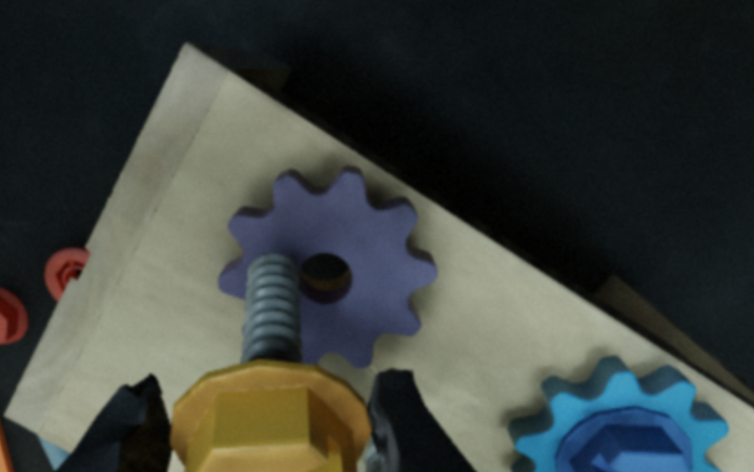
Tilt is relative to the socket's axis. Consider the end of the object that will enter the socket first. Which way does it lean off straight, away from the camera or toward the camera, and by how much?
Toward the camera, 14°
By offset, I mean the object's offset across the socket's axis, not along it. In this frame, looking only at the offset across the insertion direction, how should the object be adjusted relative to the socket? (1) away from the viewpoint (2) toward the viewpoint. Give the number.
1
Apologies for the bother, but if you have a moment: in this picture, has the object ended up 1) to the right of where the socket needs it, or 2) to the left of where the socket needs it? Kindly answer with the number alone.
2
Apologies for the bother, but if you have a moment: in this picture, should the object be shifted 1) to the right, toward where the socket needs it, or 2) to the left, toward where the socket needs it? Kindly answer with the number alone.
1
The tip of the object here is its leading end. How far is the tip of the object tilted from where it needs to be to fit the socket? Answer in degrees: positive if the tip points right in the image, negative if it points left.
-10°
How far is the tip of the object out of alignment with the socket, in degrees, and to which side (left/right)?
10 degrees, left
